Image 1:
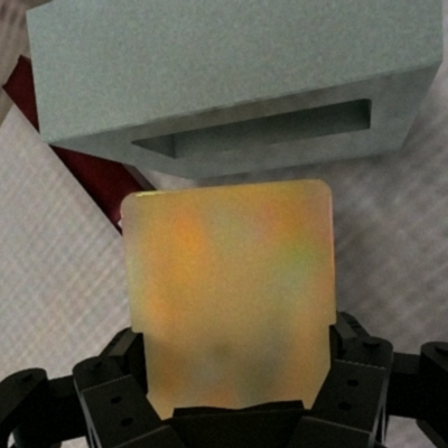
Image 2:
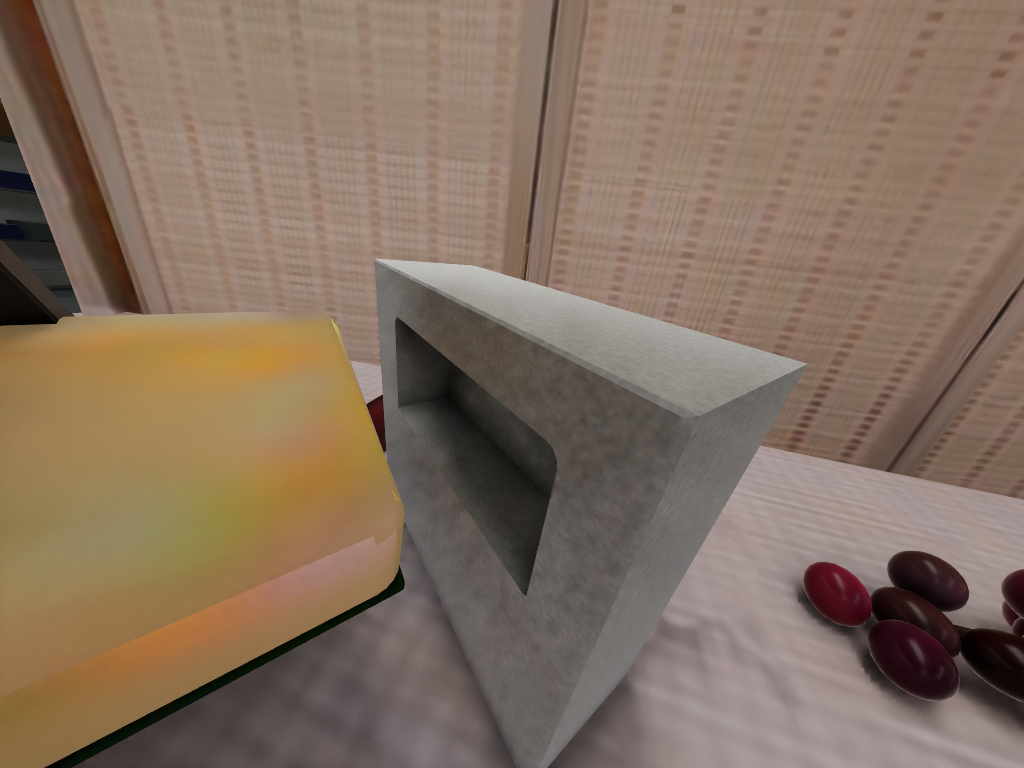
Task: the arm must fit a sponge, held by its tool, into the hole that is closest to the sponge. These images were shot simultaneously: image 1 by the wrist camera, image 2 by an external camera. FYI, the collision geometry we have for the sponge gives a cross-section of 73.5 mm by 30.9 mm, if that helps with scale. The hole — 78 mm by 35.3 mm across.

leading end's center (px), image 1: [225, 189]
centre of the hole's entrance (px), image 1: [250, 135]
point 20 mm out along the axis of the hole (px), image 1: [254, 193]
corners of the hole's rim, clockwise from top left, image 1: [126, 142], [372, 96], [370, 128], [175, 159]
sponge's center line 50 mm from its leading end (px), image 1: [234, 318]
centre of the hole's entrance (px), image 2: [443, 420]
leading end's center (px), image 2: [363, 428]
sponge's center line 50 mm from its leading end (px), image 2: [51, 499]
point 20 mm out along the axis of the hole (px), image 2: [359, 441]
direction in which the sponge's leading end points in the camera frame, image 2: [0.81, -0.16, 0.56]
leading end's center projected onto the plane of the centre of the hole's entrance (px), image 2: [425, 414]
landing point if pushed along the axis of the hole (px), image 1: [222, 144]
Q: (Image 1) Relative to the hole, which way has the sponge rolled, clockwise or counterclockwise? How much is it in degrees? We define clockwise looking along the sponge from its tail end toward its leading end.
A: clockwise, 16 deg
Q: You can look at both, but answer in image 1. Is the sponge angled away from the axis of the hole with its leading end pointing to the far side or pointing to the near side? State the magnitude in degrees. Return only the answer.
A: near side, 1 deg
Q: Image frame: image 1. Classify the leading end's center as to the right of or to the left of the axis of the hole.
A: left
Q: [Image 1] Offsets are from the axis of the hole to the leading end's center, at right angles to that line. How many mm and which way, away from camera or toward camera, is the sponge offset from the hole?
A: 9 mm away from the camera.
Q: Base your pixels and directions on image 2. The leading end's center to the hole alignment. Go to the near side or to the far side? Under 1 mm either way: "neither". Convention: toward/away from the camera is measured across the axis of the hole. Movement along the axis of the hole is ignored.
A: near side
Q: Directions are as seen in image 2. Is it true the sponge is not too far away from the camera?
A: No
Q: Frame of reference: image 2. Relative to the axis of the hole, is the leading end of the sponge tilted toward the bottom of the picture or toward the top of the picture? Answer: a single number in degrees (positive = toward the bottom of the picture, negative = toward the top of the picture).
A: 0
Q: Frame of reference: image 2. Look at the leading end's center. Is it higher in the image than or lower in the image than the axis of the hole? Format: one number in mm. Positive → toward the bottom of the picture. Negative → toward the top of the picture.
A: -3
